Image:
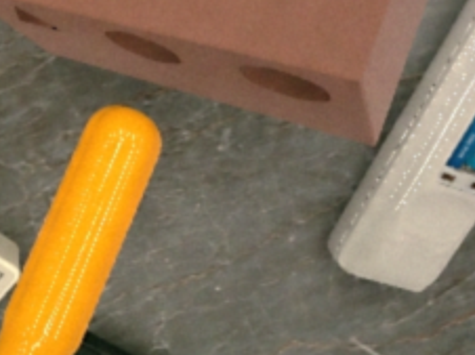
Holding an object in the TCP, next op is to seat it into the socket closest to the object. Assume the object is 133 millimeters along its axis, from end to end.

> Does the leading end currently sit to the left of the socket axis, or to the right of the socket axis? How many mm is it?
right, 3.5 mm

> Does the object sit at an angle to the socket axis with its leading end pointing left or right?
right

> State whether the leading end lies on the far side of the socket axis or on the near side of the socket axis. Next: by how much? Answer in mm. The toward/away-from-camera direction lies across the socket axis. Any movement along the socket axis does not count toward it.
near side, 2.2 mm

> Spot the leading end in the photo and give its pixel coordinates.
(135,110)

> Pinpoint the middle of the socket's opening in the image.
(142,47)

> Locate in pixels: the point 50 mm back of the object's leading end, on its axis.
(41,328)

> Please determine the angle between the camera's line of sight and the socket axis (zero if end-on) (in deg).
77°

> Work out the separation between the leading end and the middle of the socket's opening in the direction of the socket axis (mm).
14.0 mm

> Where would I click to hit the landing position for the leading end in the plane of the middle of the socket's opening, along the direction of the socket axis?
(158,51)

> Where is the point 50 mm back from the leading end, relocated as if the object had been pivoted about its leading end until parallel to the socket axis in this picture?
(48,329)
